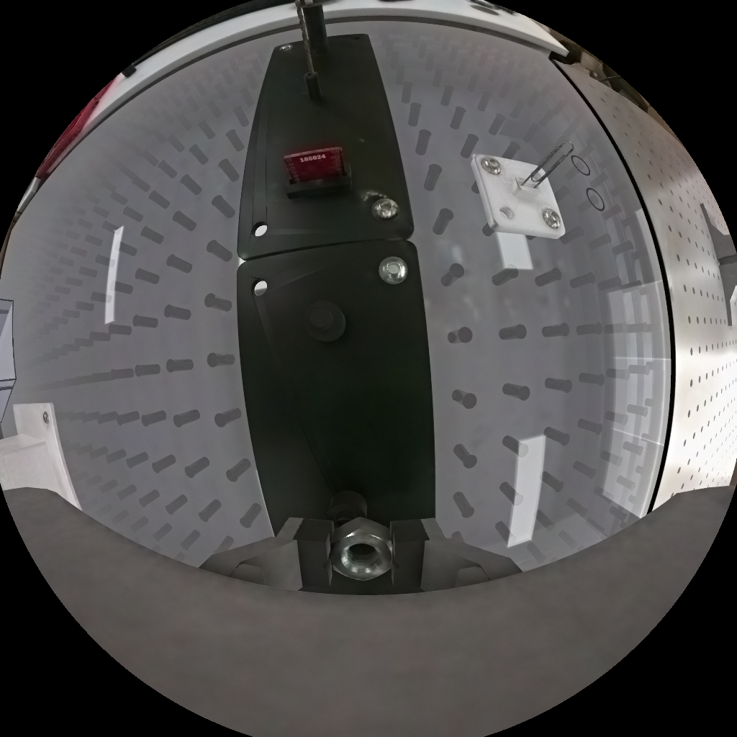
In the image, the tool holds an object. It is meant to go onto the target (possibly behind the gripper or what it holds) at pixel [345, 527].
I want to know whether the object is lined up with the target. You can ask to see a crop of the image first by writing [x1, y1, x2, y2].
[310, 500, 420, 610]
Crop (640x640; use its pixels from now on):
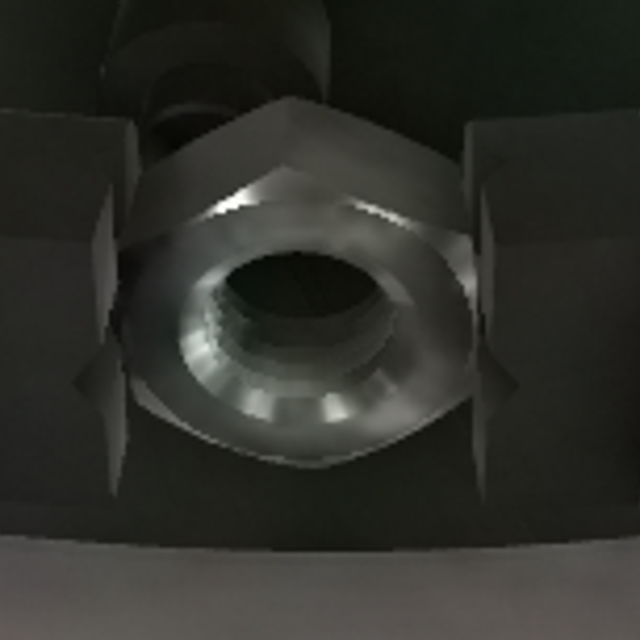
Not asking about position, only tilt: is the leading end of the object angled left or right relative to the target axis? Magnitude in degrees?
0.0 deg
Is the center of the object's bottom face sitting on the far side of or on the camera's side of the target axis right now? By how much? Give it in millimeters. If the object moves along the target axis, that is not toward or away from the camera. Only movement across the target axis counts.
3.6 mm to the far side
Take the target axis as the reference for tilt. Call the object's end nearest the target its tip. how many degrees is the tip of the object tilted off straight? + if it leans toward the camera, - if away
-8.1°
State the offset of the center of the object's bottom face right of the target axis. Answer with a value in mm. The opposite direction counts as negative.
6.3
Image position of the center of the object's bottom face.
(303, 242)
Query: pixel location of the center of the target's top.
(203, 161)
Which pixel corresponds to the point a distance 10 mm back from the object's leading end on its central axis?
(299, 334)
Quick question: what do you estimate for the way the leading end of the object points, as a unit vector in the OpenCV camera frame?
[0.00, 0.09, 1.00]
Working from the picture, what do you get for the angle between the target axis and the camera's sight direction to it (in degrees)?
37.5
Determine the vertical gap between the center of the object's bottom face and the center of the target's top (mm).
2.7
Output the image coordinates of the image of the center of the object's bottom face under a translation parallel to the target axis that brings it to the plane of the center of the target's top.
(304, 215)
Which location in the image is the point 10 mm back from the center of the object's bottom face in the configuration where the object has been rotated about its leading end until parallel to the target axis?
(297, 353)
